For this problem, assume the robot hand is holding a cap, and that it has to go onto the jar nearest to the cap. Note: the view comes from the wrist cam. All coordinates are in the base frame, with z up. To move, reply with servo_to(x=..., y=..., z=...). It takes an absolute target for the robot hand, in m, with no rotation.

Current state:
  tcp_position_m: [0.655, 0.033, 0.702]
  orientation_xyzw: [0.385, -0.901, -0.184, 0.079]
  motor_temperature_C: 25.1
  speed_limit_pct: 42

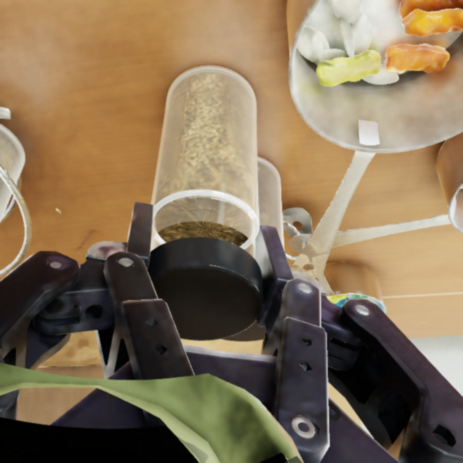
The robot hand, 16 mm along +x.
servo_to(x=0.671, y=0.033, z=0.702)
